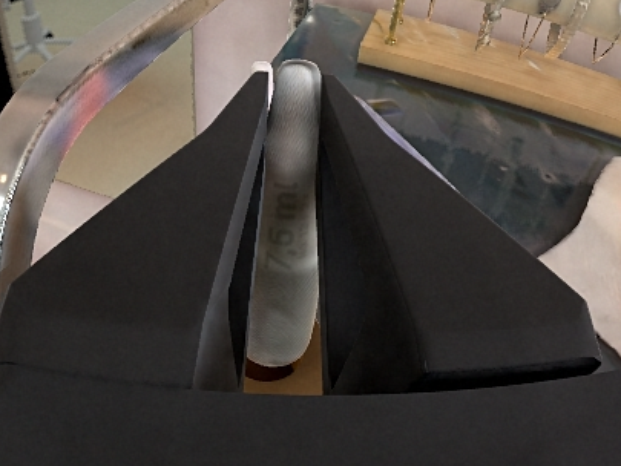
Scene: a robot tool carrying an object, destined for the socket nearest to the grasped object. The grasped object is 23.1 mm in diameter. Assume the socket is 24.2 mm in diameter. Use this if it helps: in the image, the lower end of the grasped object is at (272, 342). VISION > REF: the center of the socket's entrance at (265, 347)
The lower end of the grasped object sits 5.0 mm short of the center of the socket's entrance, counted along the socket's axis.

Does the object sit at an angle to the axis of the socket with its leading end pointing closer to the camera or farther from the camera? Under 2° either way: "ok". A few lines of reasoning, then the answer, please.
If it were straight, the object would be seen about 30° from end-on
It's seen about 38° from end-on
Its back end leans 38 - 30 = 8° farther from the camera, so its leading end points closer to the camera
=> Closer

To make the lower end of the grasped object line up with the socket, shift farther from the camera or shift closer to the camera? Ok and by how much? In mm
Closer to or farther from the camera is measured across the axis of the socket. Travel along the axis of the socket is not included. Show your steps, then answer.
Leading end at (272, 342), socket at (265, 347)
Gap along the axis ≈ 5.0 mm
Pushed straight in, it lands at (271, 349)
Its miss has a component of 1.4 px closer to the camera
Scale that way ≈ 2.72 px/mm
Offset = 1.4 / 2.72 = 0.5 mm
=> Farther, 0.5 mm

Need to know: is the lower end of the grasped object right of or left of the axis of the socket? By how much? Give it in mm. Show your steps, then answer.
Leading end at (272, 342), socket at (265, 347)
Gap along the axis ≈ 5.0 mm
Pushed straight in, it lands at (271, 349)
Its miss has a component of 6.2 px right
Scale that way ≈ 3.18 px/mm
Offset = 6.2 / 3.18 = 1.9 mm
=> Right, 1.9 mm

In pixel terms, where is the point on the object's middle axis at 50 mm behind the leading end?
(283, 214)

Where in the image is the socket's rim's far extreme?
(268, 316)

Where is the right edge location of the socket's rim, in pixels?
(304, 351)

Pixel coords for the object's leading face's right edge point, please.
(306, 344)

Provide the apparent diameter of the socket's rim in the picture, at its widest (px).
77 px

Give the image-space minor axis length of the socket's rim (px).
65 px

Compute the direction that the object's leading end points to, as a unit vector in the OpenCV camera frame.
[-0.09, 0.85, 0.53]

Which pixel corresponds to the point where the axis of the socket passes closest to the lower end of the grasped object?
(266, 339)

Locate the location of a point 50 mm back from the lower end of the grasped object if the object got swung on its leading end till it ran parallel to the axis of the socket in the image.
(283, 233)

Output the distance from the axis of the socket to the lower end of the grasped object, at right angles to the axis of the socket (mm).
2.0 mm
